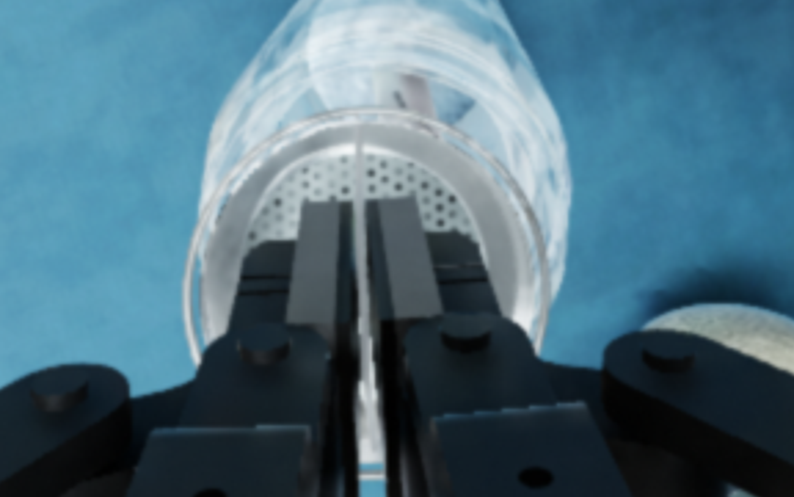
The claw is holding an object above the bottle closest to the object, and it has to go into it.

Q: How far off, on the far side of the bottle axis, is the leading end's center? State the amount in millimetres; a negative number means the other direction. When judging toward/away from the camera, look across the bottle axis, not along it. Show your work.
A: Leading end at [362, 274], bottle at [382, 236]
Gap along the axis ≈ 12.8 mm
Pushed straight in, it lands at [366, 246]
Its miss has a component of 11.6 px further from the camera
Scale that way ≈ 6.08 px/mm
Offset = 11.6 / 6.08 = 1.9 mm
=> 1.9
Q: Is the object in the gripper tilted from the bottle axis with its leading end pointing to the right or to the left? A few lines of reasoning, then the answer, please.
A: Leading end at [362, 274]
10 mm back along its center line: [367, 286]
If it were straight, that would be at [359, 300]
The difference has a component of 6.7 px to the right
At about 7.11 px/mm, that's 6.7 / 7.11 = 0.9 mm
Its back end leans asin(0.9 / 10) = 5° that way, so its leading end points to the left
=> left
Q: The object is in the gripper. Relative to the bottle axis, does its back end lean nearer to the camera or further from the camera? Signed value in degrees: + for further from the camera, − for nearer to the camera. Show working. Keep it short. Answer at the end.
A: Leading end at [362, 274]
10 mm back along its center line: [367, 286]
If it were straight, that would be at [359, 300]
The difference has a component of 13.3 px nearer to the camera
At about 6.85 px/mm, that's 13.3 / 6.85 = 1.9 mm
Its back end leans asin(1.9 / 10) = 11° that way, so its leading end points further from the camera
=> -11
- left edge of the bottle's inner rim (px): [214, 217]
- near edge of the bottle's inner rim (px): [401, 71]
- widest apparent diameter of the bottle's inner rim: 336 px
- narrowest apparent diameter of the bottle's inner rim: 322 px
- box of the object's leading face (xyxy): [214, 126, 507, 425]
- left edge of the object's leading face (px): [214, 260]
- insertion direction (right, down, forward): [0.01, -0.12, 0.99]
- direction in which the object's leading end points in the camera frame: [-0.10, 0.07, 0.99]
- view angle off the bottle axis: 18°
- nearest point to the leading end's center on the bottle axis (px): [379, 264]
